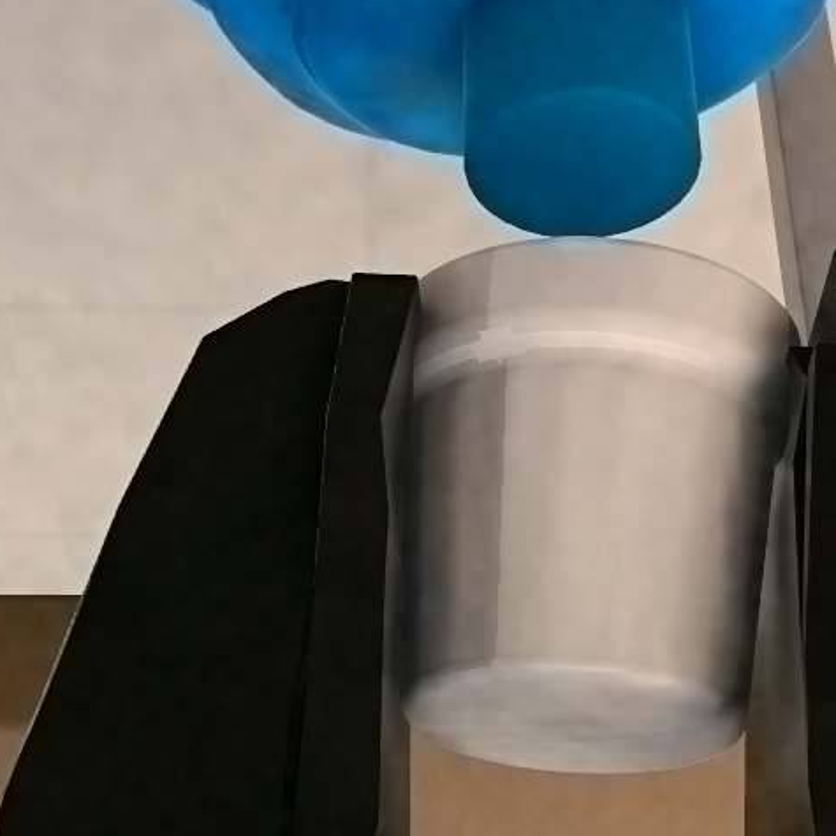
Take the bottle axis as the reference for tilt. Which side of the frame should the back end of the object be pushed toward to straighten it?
Right

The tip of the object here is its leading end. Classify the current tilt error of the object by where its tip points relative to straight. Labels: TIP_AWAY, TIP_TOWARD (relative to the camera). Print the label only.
TIP_TOWARD

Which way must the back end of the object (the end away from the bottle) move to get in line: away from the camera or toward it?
Toward it
